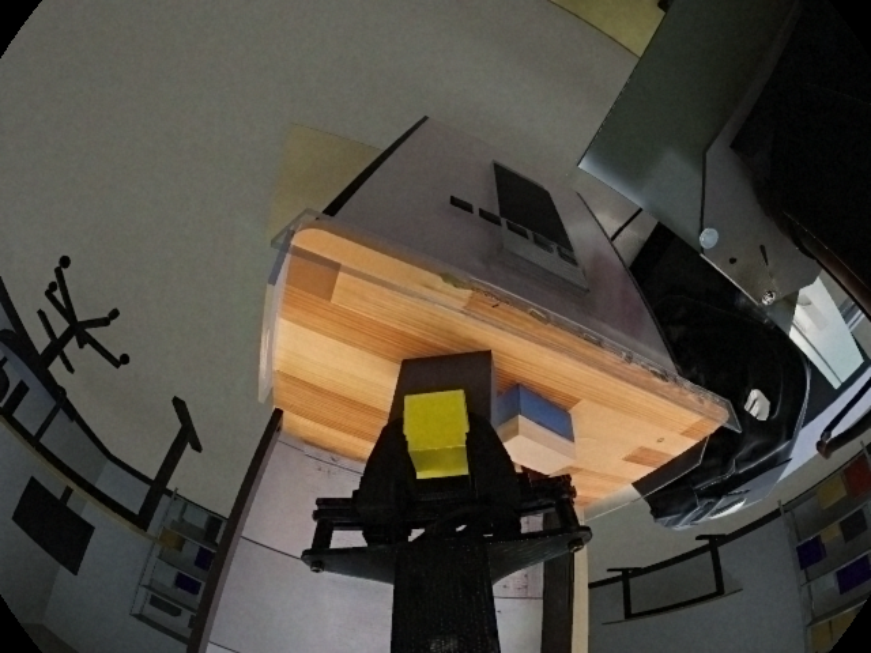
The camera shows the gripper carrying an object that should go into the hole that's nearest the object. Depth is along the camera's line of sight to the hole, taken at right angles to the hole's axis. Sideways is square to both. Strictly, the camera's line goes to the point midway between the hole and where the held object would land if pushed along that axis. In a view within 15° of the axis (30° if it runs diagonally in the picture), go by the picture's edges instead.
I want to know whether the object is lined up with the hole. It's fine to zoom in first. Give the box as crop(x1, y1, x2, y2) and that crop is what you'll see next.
crop(380, 350, 560, 530)
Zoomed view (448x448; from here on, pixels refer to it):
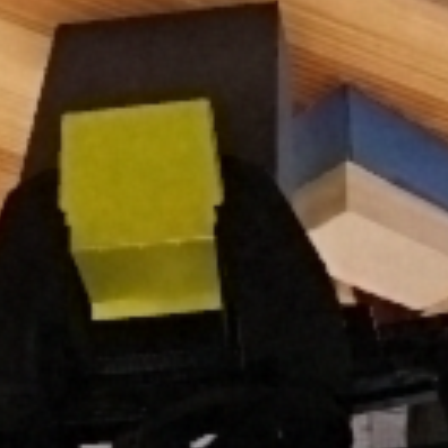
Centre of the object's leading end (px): [156, 249]
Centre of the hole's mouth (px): [121, 263]
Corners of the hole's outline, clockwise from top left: [68, 205], [194, 199], [182, 327], [45, 327]
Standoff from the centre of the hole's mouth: 6.0 mm
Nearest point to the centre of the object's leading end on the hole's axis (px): [113, 249]
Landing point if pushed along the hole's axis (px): [164, 263]

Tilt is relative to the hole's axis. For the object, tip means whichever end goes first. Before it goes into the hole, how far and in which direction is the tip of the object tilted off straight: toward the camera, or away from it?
5° away from the camera

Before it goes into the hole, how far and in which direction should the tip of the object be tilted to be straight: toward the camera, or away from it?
5° toward the camera

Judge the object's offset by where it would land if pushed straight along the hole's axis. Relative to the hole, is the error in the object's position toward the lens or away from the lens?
Toward the lens

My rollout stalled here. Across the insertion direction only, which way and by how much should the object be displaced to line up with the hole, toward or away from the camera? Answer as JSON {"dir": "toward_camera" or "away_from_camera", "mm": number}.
{"dir": "away_from_camera", "mm": 4.9}

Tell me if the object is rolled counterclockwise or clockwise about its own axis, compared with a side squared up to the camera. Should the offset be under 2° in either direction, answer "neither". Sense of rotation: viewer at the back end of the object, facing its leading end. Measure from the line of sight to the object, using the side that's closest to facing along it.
Clockwise

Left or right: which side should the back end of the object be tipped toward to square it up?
Left

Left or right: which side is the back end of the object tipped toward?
Right

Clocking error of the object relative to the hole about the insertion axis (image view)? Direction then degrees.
CCW 8 deg

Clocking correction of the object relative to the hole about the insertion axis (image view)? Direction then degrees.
CW 8 deg

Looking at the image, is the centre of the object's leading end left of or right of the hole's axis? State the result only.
Right
